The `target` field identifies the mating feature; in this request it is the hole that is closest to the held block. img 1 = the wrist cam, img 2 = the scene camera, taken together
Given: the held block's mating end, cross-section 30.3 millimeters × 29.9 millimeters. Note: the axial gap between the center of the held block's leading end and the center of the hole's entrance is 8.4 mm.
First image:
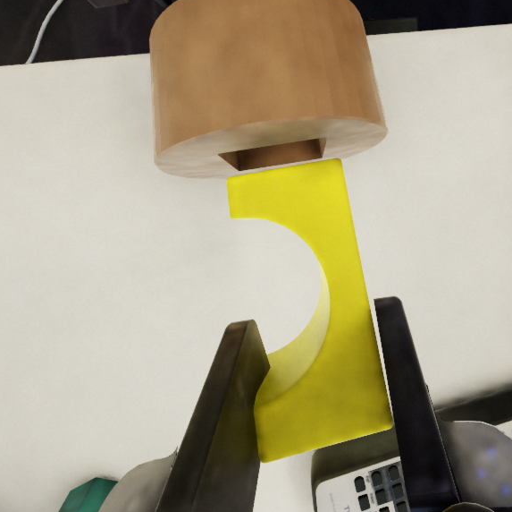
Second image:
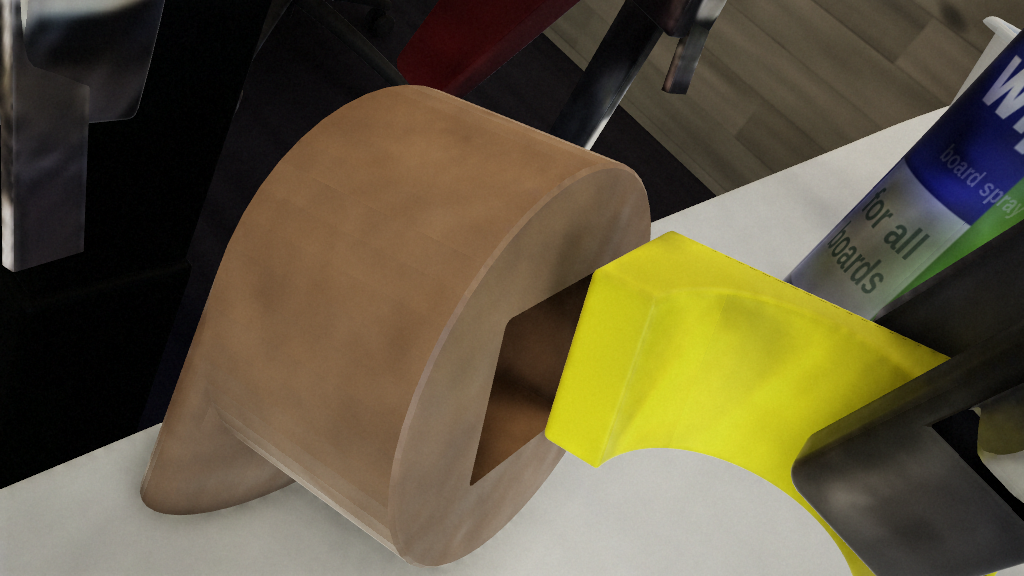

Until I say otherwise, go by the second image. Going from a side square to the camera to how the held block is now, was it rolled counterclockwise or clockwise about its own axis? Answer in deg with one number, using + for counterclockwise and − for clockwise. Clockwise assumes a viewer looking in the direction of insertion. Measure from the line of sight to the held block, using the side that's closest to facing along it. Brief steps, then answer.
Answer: Across its leading end, its midline runs from [582, 402] to [634, 245]
Square to the camera, that would run from [565, 409] to [648, 245]
So it's rolled about 27° counterclockwise
So: 27
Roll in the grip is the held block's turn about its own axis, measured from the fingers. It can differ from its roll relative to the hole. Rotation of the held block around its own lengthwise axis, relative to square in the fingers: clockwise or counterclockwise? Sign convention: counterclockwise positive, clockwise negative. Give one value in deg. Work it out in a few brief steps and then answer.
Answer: Across its leading end, its midline runs from [582, 402] to [634, 245]
Square in the fingers, that would run from [592, 393] to [624, 252]
So it's rolled about 13° clockwise
So: -13
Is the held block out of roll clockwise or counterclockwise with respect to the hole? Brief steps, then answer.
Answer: Across its leading end, its midline runs from [582, 402] to [634, 245]
Matched to the hole, that would run from [584, 401] to [632, 246]
So it's rolled about 3° clockwise
So: clockwise
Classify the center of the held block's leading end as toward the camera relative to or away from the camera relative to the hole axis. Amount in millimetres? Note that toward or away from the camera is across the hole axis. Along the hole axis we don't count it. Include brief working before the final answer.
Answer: The second image: leading end at [607, 327], hole at [541, 372]
The first image: leading end at [285, 174], hole at [277, 156]
Let g be the gap along the axis, d the offset away from the second image's camera, and s the offset downward in the second image
s ≈ -11.7 mm
In the second image it looks 5.9 mm out along the axis: 0.94 g + 0.35 d + 0.02 s = 5.9
In the first image it looks 1.5 mm across the axis (right is positive): 0.87 d - 0.49 s = 1.5
Solving: g = 8.3 mm, d = -4.9 mm
So: toward, 4.9 mm
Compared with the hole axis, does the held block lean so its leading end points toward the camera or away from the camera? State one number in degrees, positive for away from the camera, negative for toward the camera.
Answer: -1
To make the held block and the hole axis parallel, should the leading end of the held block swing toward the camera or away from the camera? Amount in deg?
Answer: away, 1 degree
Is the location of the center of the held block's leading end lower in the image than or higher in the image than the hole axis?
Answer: higher
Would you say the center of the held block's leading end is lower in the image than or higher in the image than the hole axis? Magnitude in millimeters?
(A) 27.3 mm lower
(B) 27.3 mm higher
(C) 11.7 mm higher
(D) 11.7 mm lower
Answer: C
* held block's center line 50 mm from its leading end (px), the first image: [315, 365]
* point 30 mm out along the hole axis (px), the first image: [290, 248]
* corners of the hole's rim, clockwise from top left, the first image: [216, 153], [328, 136], [322, 158], [239, 171]
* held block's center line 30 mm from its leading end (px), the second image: [782, 416]
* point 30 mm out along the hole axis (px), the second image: [699, 459]
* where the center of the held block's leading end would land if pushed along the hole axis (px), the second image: [564, 306]
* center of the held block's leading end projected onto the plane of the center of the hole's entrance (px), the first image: [281, 147]
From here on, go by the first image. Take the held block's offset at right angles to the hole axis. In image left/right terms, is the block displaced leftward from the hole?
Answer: No
